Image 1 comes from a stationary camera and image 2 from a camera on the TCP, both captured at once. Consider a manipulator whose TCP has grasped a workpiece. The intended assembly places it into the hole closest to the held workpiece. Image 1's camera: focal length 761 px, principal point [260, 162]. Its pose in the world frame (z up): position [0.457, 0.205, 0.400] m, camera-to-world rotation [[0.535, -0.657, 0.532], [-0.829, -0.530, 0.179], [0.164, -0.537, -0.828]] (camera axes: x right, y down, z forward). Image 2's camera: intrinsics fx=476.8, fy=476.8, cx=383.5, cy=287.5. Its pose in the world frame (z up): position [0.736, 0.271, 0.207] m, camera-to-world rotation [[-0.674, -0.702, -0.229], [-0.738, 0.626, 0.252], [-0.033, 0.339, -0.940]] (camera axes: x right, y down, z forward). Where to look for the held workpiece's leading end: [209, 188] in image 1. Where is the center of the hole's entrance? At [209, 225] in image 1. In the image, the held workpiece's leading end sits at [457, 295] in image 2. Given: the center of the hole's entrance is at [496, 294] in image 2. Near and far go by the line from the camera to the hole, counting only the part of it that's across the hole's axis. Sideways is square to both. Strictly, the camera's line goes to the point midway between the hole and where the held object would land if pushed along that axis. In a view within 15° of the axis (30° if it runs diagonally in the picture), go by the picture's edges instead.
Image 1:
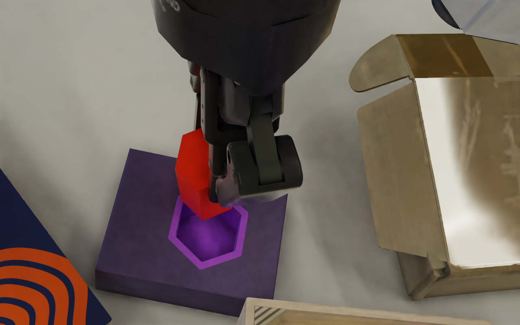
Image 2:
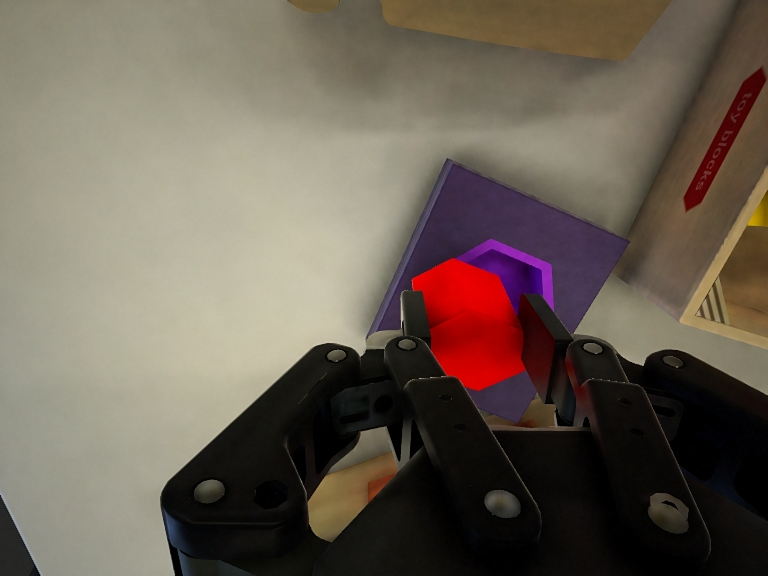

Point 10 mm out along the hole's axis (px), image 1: [210, 217]
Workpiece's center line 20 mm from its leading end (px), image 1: [207, 172]
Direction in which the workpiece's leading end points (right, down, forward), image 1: [-0.01, 0.47, 0.88]
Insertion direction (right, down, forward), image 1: [-0.16, 0.54, 0.83]
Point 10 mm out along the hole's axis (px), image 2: [500, 302]
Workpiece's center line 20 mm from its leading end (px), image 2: [464, 321]
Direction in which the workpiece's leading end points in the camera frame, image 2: [-0.01, -0.50, 0.87]
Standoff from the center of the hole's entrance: 10 mm
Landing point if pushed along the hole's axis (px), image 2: [454, 286]
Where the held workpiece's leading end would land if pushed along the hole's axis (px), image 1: [207, 197]
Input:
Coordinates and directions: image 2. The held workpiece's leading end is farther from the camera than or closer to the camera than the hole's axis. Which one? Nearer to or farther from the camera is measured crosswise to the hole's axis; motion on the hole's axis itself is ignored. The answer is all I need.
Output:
Closer
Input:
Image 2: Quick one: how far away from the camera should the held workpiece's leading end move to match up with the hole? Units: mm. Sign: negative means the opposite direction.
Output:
11
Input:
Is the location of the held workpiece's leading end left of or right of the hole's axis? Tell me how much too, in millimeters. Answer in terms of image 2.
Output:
15 mm left
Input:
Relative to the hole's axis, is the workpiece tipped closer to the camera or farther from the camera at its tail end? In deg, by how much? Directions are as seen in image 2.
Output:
10° farther
